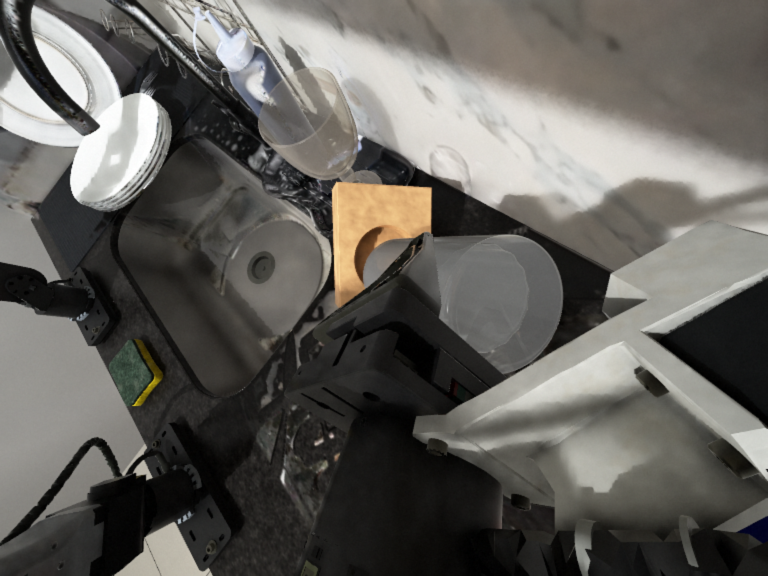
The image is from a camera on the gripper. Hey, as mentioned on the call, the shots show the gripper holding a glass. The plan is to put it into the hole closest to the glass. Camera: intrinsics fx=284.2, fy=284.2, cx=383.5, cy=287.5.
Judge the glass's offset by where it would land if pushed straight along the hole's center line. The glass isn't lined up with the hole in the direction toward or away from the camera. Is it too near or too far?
Too near
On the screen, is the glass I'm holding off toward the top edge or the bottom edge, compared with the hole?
bottom
